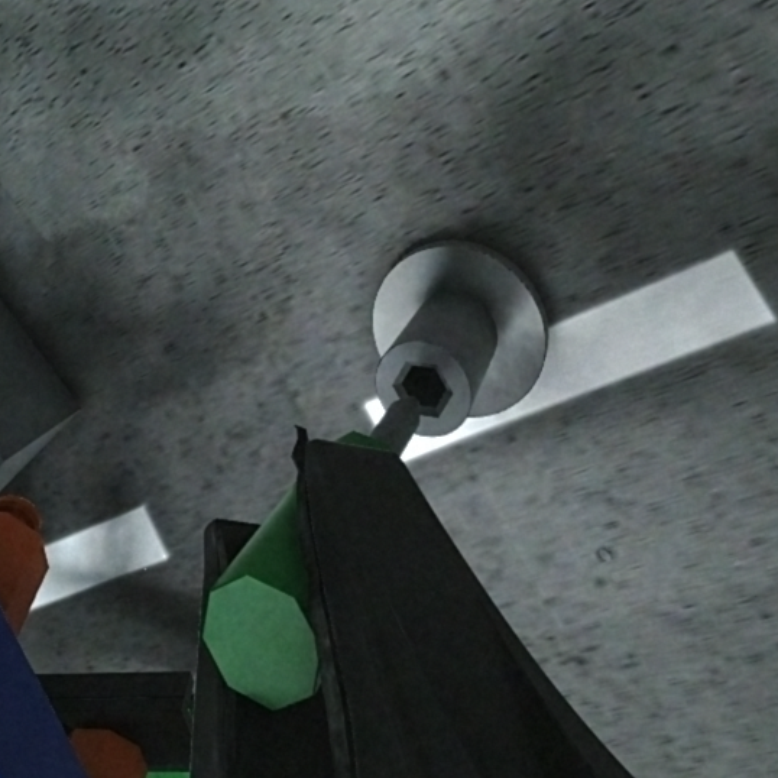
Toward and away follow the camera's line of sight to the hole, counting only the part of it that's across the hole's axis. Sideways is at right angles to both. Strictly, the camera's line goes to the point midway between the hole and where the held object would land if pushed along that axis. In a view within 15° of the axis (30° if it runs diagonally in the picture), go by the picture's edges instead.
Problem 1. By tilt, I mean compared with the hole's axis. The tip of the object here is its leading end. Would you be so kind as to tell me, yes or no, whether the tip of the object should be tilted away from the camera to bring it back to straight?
No
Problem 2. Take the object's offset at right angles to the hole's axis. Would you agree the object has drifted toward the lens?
No
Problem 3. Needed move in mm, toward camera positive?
0.6 mm
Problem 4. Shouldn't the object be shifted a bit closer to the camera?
Yes
